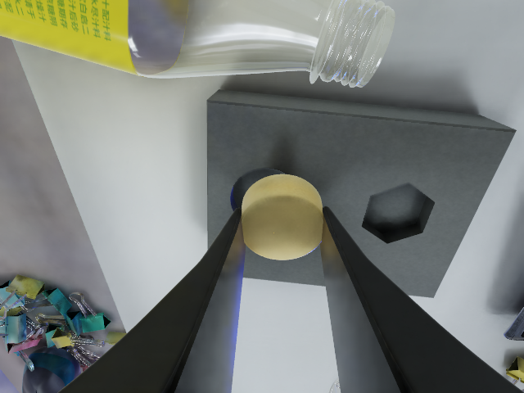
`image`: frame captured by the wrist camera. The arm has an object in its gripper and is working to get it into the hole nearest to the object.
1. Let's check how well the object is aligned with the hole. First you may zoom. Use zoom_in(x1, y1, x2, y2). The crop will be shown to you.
zoom_in(160, 100, 370, 310)
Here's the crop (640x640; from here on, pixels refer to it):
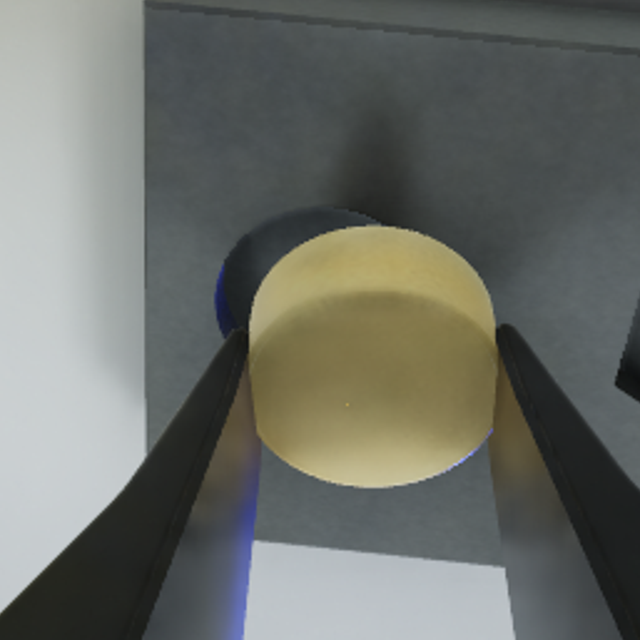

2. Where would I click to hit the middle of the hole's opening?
[323, 308]

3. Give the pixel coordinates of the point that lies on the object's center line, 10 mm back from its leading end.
[372, 377]

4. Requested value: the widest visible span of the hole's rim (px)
219 px

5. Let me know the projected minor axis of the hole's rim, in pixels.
190 px

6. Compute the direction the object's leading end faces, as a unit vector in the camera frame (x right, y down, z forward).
[0.04, -0.58, 0.82]

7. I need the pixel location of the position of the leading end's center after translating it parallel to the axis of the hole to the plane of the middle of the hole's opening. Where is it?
[371, 271]

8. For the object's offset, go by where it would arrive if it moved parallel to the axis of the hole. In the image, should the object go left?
Yes

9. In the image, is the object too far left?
No

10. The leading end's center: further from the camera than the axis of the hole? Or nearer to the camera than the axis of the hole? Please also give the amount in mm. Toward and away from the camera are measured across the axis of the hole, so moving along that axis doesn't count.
nearer, 7 mm

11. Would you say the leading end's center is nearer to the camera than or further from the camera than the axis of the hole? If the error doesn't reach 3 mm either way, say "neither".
nearer

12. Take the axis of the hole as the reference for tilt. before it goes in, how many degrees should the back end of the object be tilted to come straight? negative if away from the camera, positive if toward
+6.9°
